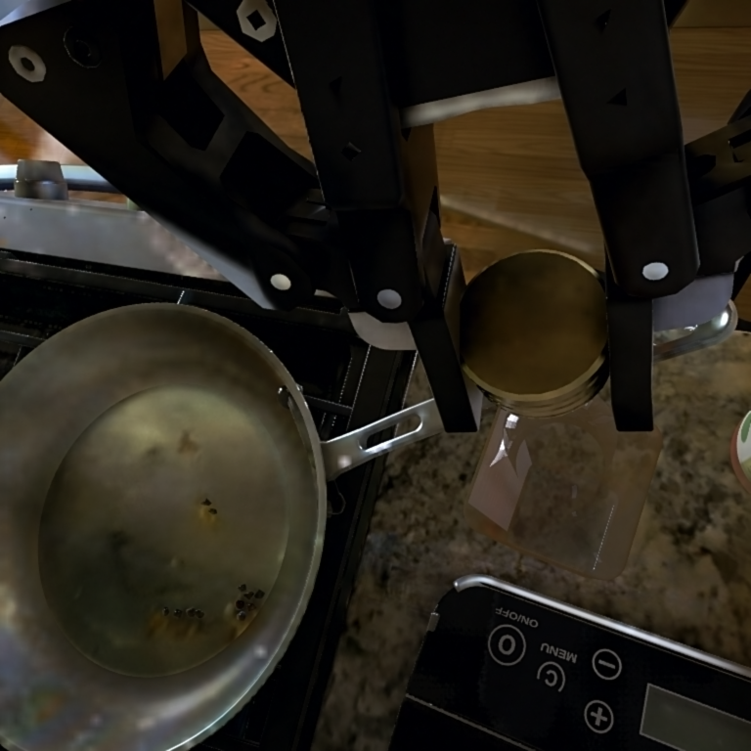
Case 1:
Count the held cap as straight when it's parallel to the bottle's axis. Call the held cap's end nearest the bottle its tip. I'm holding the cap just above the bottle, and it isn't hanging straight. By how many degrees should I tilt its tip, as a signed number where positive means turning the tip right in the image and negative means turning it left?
-5°
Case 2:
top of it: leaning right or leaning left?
left
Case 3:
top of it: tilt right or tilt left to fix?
right
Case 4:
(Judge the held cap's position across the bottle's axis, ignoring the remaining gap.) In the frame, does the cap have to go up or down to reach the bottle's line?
It has to go down in the frame.
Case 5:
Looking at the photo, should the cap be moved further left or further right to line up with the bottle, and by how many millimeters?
Further right, 2 mm
